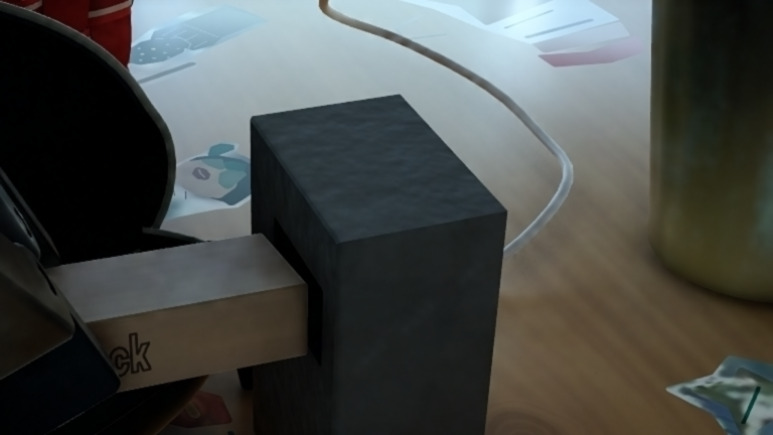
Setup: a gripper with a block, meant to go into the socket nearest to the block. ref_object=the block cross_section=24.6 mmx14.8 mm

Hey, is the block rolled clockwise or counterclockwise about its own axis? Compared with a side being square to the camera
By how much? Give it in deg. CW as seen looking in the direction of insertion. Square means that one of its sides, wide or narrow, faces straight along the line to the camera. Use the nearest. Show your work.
Across its leading end, its midline runs from (284, 256) to (285, 326)
Square to the camera, that would run from (278, 253) to (291, 330)
So it's rolled about 29° clockwise
Final answer: Clockwise, 29°

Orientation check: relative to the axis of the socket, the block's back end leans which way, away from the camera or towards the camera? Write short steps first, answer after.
Leading end at (285, 291)
30 mm back along its center line: (130, 319)
If it were straight, that would be at (129, 322)
The difference has a component of 1.3 px towards the camera
At about 0.91 px/mm, that's 1.3 / 0.91 = 1.4 mm
Its back end leans asin(1.4 / 30) = 3° that way, so its leading end points away from the camera
Final answer: Towards

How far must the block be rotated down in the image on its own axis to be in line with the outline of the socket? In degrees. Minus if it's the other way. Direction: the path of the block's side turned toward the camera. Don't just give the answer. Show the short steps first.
Across its leading end, its midline runs from (284, 256) to (285, 326)
Matched to the socket, that would run from (286, 259) to (283, 323)
So it's rolled about 7° up in the image
Final answer: +7

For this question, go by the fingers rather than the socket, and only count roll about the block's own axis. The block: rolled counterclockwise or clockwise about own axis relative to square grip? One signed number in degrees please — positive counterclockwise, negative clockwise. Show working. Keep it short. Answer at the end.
Across its leading end, its midline runs from (284, 256) to (285, 326)
Square in the fingers, that would run from (289, 263) to (281, 319)
So it's rolled about 18° counterclockwise
Final answer: +18

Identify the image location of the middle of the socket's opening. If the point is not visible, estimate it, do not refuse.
(297, 290)

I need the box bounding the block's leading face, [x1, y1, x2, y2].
[262, 231, 309, 355]

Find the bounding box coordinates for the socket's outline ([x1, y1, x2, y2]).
[273, 215, 323, 368]

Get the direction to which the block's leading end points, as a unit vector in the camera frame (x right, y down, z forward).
[0.91, -0.15, 0.39]

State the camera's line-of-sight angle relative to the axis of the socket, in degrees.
74°

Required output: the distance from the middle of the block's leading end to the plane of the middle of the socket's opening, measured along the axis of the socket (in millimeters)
2.5 mm
